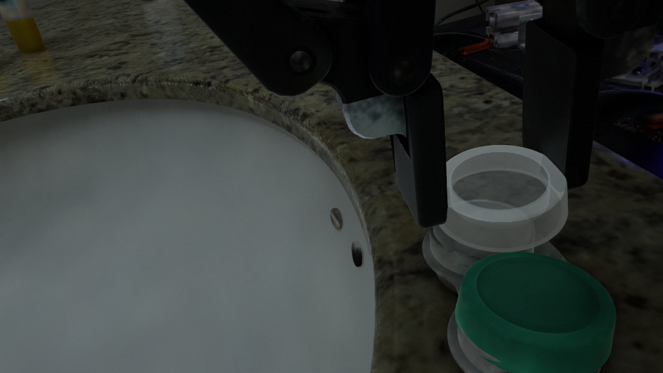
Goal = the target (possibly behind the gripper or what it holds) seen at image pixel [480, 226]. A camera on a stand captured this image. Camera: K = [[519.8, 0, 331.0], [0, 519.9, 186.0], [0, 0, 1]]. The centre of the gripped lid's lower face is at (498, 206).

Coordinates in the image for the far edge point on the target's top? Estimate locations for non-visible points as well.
(481, 198)
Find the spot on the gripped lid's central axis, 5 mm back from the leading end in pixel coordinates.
(498, 191)
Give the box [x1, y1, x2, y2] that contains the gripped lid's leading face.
[433, 168, 567, 253]
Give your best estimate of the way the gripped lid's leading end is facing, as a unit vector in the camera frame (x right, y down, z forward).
[0.19, 0.78, 0.60]
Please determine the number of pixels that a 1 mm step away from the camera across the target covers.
2.2
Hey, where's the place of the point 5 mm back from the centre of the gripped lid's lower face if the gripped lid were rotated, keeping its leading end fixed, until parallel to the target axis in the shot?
(498, 189)
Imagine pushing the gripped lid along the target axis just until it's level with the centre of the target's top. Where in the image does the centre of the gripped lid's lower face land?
(497, 234)
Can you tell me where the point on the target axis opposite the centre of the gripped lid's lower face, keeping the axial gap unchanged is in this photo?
(481, 199)
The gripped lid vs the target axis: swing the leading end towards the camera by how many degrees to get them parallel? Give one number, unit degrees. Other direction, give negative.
7
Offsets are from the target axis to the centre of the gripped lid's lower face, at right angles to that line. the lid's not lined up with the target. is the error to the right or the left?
to the right
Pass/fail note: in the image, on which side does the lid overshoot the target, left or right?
Right
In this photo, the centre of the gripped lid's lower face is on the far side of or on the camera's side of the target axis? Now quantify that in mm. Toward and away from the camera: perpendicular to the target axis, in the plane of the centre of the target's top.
3 mm to the camera's side
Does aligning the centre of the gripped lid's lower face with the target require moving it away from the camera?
yes
